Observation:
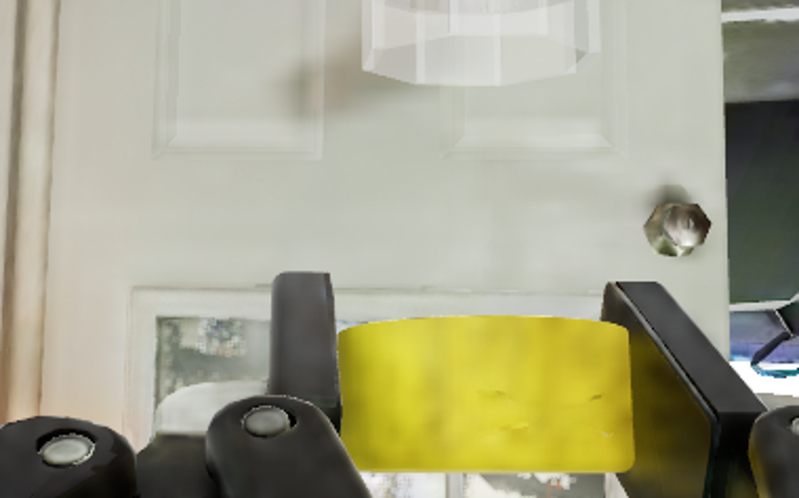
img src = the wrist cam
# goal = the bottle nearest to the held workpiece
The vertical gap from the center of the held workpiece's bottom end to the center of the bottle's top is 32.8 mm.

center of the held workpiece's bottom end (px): (480, 333)
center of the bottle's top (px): (478, 62)
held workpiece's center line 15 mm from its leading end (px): (484, 461)
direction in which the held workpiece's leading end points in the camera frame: [0.00, -0.97, 0.23]
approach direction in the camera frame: [0.02, -0.99, 0.15]
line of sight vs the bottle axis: 77 deg
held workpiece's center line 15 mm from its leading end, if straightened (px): (480, 461)
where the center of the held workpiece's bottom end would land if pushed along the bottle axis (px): (478, 65)

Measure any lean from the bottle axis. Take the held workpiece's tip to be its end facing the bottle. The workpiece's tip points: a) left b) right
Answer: a

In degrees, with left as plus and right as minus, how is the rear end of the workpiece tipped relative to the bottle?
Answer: -2°

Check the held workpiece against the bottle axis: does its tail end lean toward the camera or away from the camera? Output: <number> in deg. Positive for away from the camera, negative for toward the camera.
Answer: -5

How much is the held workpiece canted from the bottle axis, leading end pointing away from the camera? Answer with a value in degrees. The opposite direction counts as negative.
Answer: 5
